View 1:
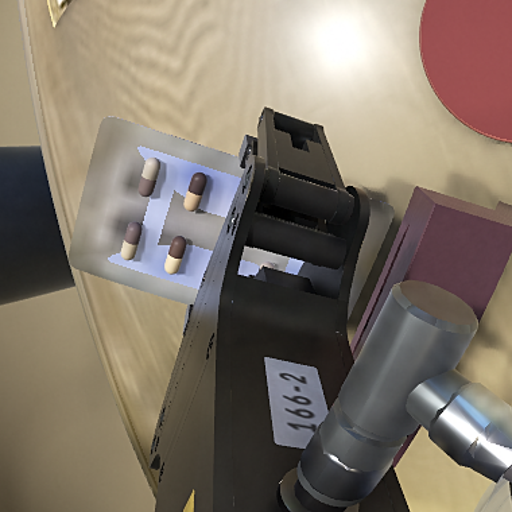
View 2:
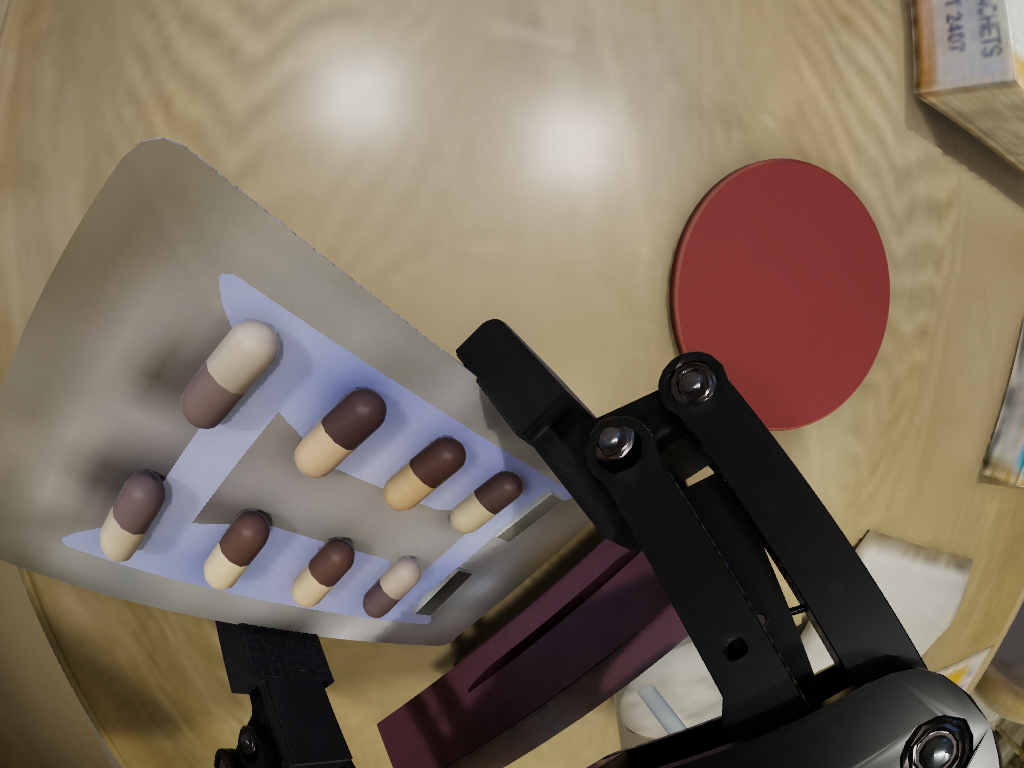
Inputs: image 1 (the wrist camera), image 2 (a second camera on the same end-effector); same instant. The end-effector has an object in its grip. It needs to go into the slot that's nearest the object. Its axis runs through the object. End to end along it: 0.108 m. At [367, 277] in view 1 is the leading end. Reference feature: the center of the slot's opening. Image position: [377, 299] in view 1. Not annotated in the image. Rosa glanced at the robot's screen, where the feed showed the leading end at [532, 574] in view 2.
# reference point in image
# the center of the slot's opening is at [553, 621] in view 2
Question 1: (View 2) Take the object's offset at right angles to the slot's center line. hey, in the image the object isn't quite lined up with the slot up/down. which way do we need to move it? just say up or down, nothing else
down
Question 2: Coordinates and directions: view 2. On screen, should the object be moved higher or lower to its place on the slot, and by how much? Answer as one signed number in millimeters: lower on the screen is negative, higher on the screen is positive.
-9 mm
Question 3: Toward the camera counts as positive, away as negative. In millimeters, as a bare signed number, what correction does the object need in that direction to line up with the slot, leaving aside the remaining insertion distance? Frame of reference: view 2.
7
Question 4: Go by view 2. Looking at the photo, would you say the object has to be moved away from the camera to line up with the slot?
No
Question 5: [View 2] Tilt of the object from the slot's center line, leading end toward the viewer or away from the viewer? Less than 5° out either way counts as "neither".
away
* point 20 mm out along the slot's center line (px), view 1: [324, 286]
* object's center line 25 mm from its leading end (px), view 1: [305, 261]
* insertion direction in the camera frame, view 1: [0.96, 0.30, 0.00]
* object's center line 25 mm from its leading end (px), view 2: [471, 559]
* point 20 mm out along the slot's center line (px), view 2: [501, 610]
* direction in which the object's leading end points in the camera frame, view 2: [0.51, 0.42, 0.75]
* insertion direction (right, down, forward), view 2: [0.58, 0.46, 0.67]
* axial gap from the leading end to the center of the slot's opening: 3 mm
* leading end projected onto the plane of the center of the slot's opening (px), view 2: [538, 576]
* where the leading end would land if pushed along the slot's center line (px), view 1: [374, 279]
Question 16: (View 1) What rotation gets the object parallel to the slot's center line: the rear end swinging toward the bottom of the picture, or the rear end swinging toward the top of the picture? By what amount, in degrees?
1° up
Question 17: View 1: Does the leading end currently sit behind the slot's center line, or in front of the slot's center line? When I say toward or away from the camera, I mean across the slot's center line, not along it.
behind
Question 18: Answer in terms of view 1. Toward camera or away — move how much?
10 mm toward the camera.
